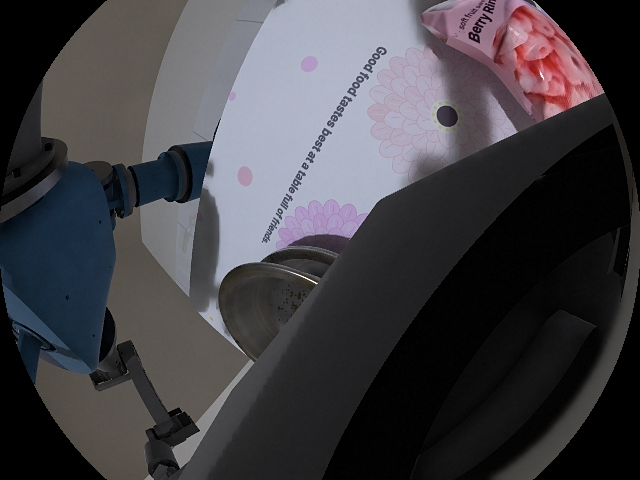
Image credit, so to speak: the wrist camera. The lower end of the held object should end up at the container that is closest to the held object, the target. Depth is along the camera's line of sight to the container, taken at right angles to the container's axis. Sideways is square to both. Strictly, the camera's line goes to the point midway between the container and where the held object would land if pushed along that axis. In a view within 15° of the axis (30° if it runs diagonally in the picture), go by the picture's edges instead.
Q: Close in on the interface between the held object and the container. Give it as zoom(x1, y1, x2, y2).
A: zoom(180, 210, 430, 460)
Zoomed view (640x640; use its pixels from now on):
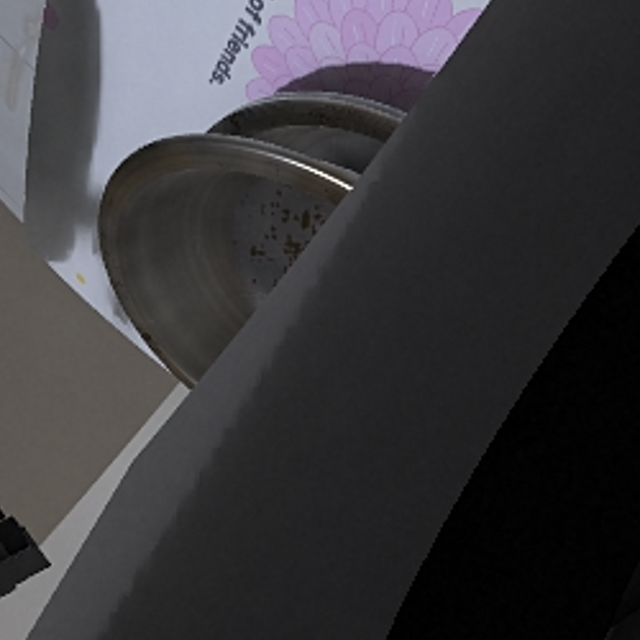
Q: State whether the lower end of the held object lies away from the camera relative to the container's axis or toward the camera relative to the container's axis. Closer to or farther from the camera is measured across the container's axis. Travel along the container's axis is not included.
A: Toward
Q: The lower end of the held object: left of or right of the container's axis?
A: Left
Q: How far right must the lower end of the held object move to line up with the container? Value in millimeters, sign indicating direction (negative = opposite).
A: 7.0
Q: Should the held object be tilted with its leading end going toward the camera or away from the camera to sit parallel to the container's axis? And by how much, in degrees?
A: 0 degrees
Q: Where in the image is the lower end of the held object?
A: (334, 266)
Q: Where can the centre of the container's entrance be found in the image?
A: (343, 281)
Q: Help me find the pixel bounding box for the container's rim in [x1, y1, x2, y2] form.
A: [197, 125, 520, 392]
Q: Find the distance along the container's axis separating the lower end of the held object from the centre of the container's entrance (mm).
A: 1.3 mm
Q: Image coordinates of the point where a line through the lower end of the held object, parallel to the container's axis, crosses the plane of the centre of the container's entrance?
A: (336, 264)
